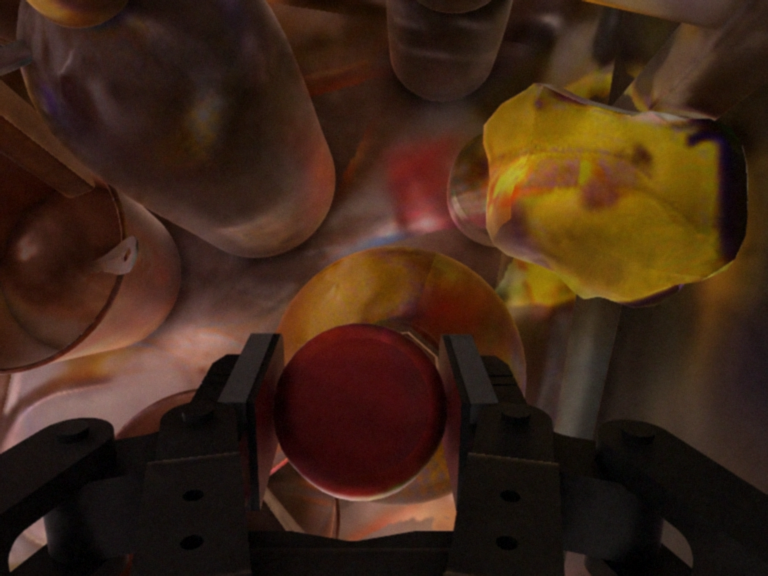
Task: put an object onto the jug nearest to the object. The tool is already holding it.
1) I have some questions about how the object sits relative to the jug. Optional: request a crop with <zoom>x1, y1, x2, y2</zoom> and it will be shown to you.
<zoom>180, 230, 520, 570</zoom>
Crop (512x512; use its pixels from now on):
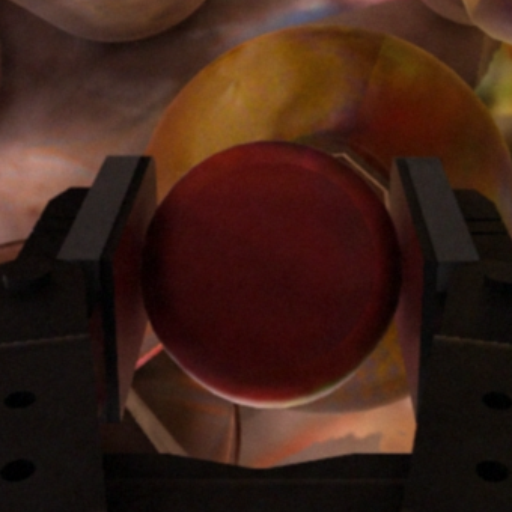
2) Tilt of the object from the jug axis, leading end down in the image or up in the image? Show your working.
Leading end at (272, 287)
20 mm back along its center line: (272, 265)
If it were straight, that would be at (263, 301)
The difference has a component of 35.9 px up in the image
At about 7.52 px/mm, that's 35.9 / 7.52 = 4.8 mm
Its back end leans asin(4.8 / 20) = 14° that way, so its leading end points down in the image
So: down
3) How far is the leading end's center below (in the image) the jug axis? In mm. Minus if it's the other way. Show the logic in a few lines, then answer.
Leading end at (272, 287), jug at (320, 226)
Gap along the axis ≈ 25.6 mm
Pushed straight on, it lands at (281, 273)
Its miss has a component of 47.0 px down in the image
Scale that way ≈ 5.67 px/mm
Offset = 47.0 / 5.67 = 8.3 mm
So: 8.3
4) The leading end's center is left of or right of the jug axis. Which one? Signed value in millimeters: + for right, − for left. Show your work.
Leading end at (272, 287), jug at (320, 226)
Gap along the axis ≈ 25.6 mm
Pushed straight on, it lands at (281, 273)
Its miss has a component of 38.4 px left
Scale that way ≈ 5.61 px/mm
Offset = 38.4 / 5.61 = 6.8 mm
So: -6.8
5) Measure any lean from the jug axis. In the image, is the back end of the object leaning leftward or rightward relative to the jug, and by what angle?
Rightward, 4°
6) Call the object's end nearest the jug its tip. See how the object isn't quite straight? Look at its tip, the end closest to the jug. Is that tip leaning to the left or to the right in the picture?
Left
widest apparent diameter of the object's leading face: 236 px
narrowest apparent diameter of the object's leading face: 231 px
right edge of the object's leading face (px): (389, 288)
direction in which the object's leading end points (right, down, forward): [-0.03, 0.33, 0.94]
